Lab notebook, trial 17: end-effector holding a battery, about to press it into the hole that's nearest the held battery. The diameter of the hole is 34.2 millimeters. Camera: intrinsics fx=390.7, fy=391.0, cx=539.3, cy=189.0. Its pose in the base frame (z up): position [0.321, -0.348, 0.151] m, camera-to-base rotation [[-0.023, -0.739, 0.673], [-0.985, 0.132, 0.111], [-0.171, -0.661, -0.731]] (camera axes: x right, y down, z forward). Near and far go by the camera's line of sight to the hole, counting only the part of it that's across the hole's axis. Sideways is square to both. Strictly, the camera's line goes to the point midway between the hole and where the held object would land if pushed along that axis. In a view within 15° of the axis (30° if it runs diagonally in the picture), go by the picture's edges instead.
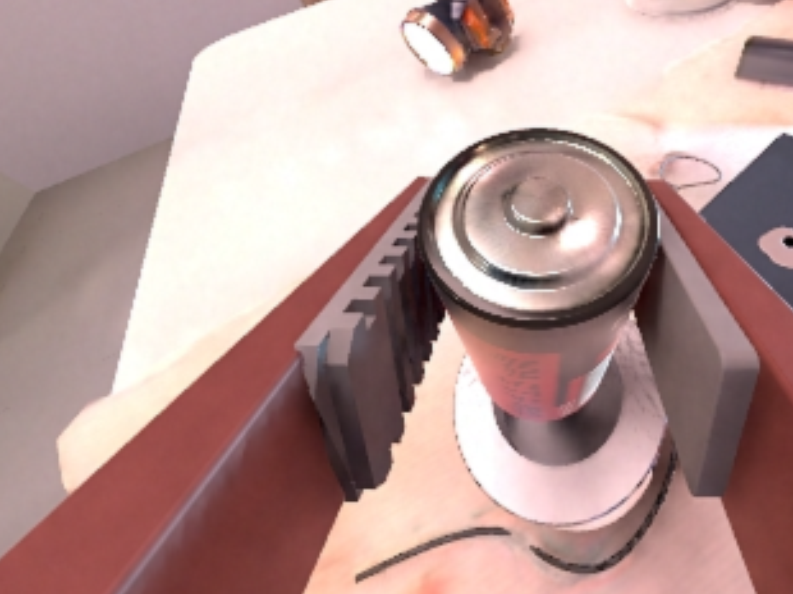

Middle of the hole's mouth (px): [555, 386]
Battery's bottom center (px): [540, 347]
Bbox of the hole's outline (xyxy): [491, 322, 623, 465]
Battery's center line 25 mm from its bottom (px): [539, 306]
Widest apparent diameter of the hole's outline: 145 px
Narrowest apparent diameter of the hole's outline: 131 px
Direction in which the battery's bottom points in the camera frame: [0.01, 0.63, 0.77]
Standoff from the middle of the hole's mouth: 13.2 mm
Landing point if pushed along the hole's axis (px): [548, 365]
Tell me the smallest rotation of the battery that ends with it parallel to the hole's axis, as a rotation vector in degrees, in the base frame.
[-9, 3, 0]
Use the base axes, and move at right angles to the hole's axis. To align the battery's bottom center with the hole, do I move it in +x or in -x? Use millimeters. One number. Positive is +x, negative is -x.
-5.2
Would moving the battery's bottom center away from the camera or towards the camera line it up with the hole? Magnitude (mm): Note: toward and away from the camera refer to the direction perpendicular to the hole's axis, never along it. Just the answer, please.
5.4 mm towards
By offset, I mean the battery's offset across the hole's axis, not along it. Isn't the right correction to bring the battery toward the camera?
Yes
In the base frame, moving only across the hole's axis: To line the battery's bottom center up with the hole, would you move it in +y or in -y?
-y
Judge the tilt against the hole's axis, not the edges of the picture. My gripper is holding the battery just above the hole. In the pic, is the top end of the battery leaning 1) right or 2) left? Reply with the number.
1
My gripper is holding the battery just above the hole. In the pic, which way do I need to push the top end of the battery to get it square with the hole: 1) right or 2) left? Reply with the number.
2
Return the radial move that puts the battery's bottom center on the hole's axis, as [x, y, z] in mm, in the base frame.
[-5.2, -1.6, 0.0]
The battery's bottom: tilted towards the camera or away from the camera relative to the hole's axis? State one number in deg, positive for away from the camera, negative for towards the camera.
7
